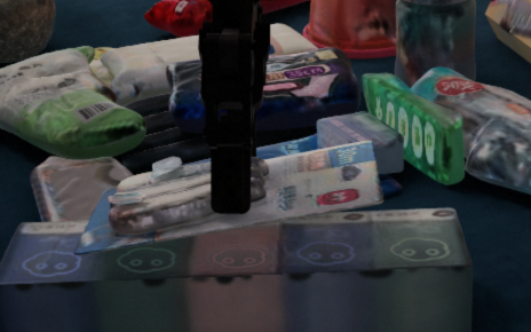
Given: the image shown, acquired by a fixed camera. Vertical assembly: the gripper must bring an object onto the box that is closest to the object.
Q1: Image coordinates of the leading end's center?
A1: (232, 197)

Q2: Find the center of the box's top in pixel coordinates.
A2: (235, 243)

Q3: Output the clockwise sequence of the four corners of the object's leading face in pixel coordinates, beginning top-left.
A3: (104, 191), (372, 141), (384, 203), (67, 262)

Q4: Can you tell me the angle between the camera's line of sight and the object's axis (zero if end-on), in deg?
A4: 73°

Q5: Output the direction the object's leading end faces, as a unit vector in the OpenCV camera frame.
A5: [0.18, 0.95, 0.27]

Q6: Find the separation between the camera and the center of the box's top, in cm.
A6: 76.1 cm

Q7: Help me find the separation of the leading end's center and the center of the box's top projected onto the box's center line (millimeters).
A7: 28 mm

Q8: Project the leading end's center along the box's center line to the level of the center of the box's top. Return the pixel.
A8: (235, 239)

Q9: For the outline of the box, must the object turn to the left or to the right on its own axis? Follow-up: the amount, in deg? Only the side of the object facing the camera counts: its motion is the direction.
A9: left, 1°

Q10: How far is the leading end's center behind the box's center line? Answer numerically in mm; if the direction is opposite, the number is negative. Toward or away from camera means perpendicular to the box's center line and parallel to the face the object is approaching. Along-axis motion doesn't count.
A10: 5

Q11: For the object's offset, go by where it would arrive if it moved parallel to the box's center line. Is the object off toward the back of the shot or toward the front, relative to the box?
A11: Toward the back

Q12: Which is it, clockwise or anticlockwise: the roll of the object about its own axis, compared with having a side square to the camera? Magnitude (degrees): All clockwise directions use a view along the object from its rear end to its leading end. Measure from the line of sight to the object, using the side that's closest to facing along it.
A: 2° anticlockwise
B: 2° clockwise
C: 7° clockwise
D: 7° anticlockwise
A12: C

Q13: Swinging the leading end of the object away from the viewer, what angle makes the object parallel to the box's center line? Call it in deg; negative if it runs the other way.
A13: 10

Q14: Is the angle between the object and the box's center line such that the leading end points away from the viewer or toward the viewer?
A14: toward

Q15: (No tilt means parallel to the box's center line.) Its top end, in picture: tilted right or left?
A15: left

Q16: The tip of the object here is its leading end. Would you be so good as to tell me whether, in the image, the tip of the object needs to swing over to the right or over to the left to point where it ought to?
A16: It needs to swing 8° over to the left.
